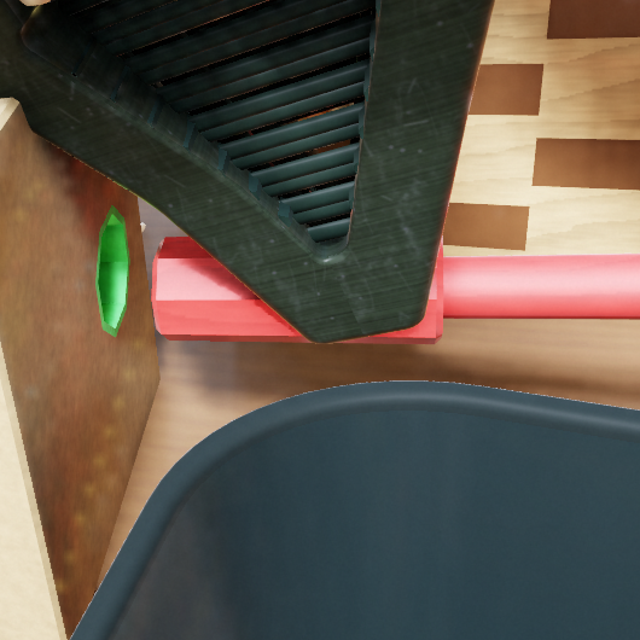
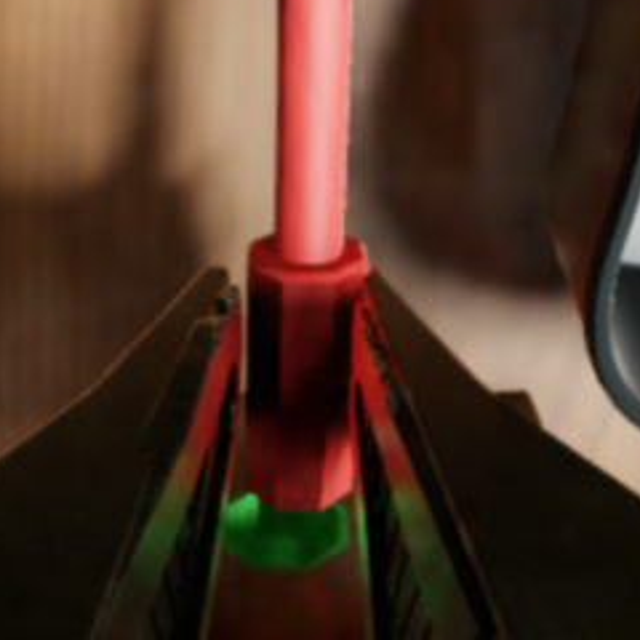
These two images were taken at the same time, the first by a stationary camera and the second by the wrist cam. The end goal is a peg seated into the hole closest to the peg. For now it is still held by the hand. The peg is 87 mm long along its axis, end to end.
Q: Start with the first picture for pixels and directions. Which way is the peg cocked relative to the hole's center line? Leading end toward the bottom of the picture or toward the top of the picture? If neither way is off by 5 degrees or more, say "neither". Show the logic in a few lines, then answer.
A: Leading end at (161, 289)
50 mm back along its center line: (569, 286)
If it were straight, that would be at (569, 297)
The difference has a component of 10.4 px toward the top of the picture
At about 8.11 px/mm, that's 10.4 / 8.11 = 1.3 mm
Its back end leans asin(1.3 / 50) = 1° that way, so its leading end points toward the bottom of the picture
Final answer: neither
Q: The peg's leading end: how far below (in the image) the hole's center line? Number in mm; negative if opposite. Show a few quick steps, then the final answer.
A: Leading end at (161, 289), hole at (113, 271)
Gap along the axis ≈ 7.2 mm
Pushed straight in, it lands at (112, 288)
Its miss has a component of 16.6 px toward the bottom of the picture
Scale that way ≈ 6.79 px/mm
Offset = 16.6 / 6.79 = 2.4 mm
Final answer: 2.4
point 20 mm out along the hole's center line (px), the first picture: (255, 273)
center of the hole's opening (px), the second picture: (281, 525)
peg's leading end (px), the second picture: (297, 480)
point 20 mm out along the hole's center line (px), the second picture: (288, 414)
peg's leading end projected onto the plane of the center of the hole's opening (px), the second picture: (294, 517)
